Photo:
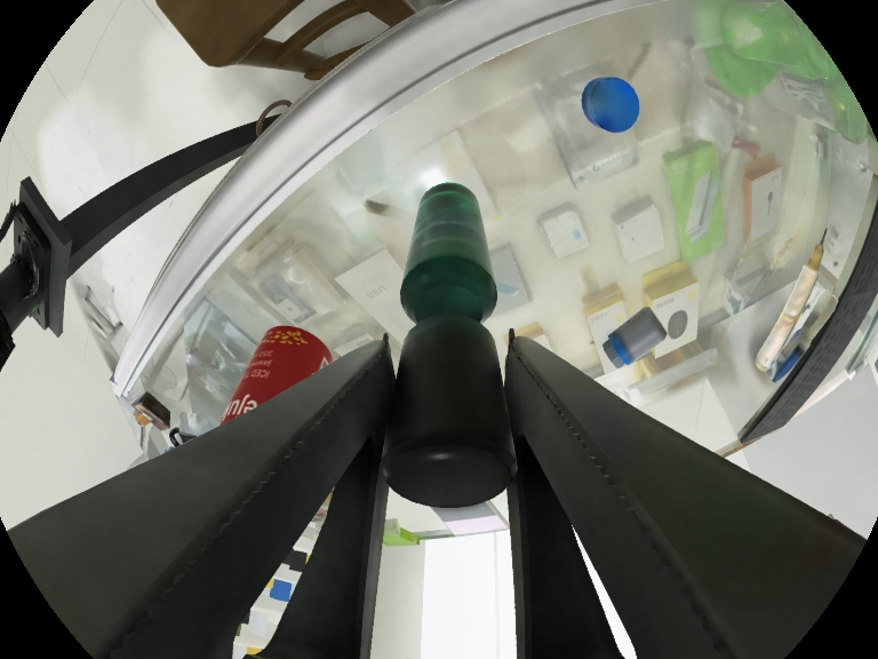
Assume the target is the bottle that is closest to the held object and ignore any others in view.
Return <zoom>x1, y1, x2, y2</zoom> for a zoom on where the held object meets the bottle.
<zoom>220, 150, 650, 580</zoom>
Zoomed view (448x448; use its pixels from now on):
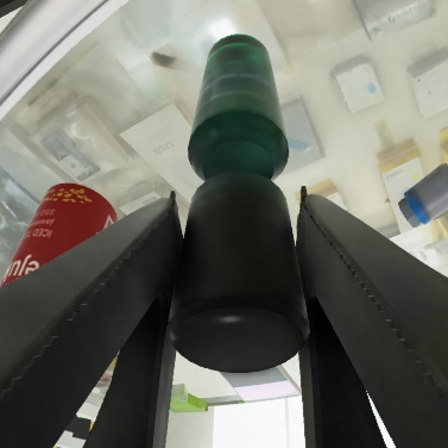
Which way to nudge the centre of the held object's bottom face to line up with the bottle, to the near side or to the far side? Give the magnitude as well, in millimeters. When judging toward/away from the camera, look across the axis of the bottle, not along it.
far side, 4.9 mm
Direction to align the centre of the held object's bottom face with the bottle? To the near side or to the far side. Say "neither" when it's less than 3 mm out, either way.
far side
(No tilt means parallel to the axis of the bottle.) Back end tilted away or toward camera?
toward
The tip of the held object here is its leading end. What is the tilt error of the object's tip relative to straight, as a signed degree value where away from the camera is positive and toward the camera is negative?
+8.9°
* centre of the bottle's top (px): [238, 170]
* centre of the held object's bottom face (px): [238, 213]
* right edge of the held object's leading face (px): [288, 213]
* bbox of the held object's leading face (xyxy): [189, 170, 288, 249]
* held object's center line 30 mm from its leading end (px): [238, 337]
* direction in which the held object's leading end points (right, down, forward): [0.03, -0.55, 0.84]
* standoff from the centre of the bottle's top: 20.5 mm
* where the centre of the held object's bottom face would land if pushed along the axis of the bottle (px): [239, 155]
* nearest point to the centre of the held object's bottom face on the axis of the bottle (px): [237, 229]
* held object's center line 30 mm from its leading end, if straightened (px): [237, 350]
